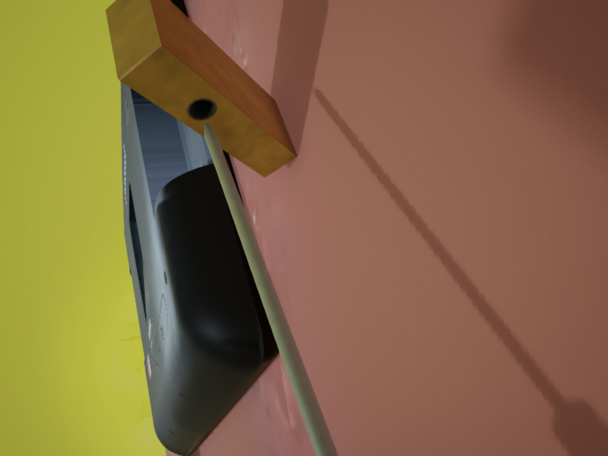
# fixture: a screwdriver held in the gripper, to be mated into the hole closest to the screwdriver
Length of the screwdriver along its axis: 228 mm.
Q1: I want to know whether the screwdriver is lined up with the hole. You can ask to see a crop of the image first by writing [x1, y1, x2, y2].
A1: [150, 70, 270, 190]
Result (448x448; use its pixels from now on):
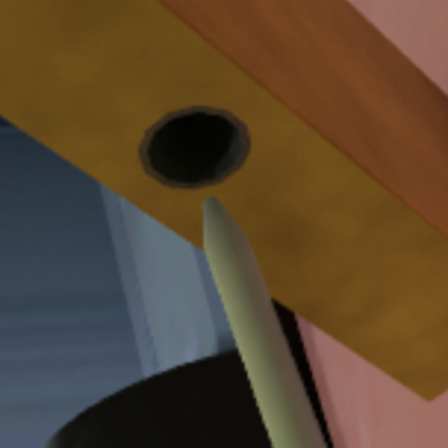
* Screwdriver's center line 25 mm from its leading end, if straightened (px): (270, 409)
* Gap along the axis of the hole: 5.6 mm
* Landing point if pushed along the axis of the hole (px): (199, 161)
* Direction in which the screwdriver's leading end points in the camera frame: [-0.33, -0.69, 0.64]
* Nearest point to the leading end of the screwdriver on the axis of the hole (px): (207, 191)

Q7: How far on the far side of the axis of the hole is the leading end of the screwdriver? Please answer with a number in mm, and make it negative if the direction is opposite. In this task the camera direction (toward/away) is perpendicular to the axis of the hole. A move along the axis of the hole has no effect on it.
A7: 1.8

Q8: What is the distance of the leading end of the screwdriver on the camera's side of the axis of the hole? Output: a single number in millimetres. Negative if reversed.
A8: -1.8
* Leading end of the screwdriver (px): (211, 203)

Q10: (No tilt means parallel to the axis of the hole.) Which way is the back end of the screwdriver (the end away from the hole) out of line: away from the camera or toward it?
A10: Toward it

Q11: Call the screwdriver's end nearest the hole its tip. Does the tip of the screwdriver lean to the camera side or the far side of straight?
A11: It leans to the far side, by 13°.
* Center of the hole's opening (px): (195, 148)
